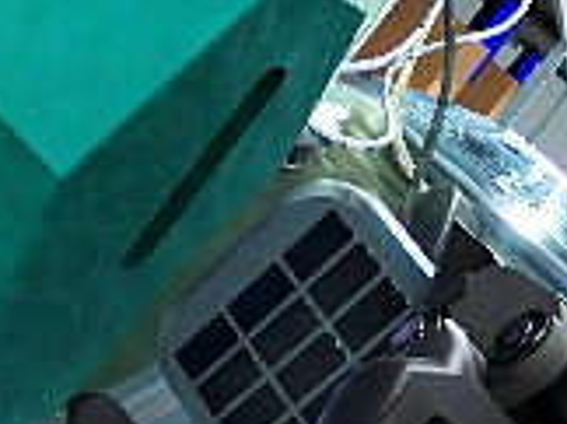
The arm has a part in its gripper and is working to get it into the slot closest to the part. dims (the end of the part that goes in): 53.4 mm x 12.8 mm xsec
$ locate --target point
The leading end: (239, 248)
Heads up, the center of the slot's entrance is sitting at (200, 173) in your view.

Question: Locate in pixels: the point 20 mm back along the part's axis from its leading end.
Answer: (297, 329)
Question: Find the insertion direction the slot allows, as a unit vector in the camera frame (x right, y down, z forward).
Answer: [-0.71, -0.64, 0.29]
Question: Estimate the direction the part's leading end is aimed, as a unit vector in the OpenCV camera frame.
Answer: [-0.52, -0.71, 0.48]
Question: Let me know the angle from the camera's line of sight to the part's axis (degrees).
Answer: 67
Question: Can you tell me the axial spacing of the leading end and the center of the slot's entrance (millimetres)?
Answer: 18
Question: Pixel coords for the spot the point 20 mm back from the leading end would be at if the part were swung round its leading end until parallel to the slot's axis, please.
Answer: (314, 319)
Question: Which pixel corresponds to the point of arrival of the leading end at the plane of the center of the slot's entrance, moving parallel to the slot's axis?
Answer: (175, 189)
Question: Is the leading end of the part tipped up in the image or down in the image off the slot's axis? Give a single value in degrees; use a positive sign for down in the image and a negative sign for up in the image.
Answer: -10
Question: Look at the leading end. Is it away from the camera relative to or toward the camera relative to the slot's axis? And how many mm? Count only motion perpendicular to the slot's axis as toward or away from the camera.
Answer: Can't tell exactly from this view: probably between 10 mm toward and 1 mm away. I'd look again from closer, or from another side.
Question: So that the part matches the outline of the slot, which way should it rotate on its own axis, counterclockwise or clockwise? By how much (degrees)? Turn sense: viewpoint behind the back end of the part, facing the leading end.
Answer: 3 degrees counterclockwise
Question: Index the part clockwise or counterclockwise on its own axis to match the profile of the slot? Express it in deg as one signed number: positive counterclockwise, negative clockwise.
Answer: 3
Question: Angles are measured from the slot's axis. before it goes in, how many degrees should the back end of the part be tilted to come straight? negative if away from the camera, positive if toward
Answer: -12°
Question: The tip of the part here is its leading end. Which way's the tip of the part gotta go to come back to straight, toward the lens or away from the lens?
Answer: Toward
